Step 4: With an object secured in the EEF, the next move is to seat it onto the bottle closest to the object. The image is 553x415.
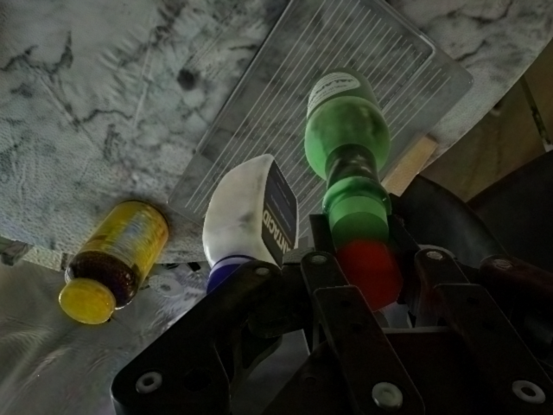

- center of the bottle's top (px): [359, 235]
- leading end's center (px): [362, 264]
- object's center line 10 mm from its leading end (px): [367, 284]
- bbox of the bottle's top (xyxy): [330, 211, 389, 258]
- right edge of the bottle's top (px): [389, 232]
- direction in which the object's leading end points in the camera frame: [-0.02, -0.59, 0.81]
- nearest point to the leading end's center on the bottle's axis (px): [361, 249]
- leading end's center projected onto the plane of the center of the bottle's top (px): [360, 250]
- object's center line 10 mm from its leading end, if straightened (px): [364, 282]
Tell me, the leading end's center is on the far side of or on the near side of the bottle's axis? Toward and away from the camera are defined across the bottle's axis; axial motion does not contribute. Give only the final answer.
far side
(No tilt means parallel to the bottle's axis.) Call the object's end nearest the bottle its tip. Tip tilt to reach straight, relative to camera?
5° away from the camera.
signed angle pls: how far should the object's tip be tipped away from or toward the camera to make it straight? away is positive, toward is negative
+5°
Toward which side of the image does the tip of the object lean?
Left
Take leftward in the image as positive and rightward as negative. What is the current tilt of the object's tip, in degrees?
5°
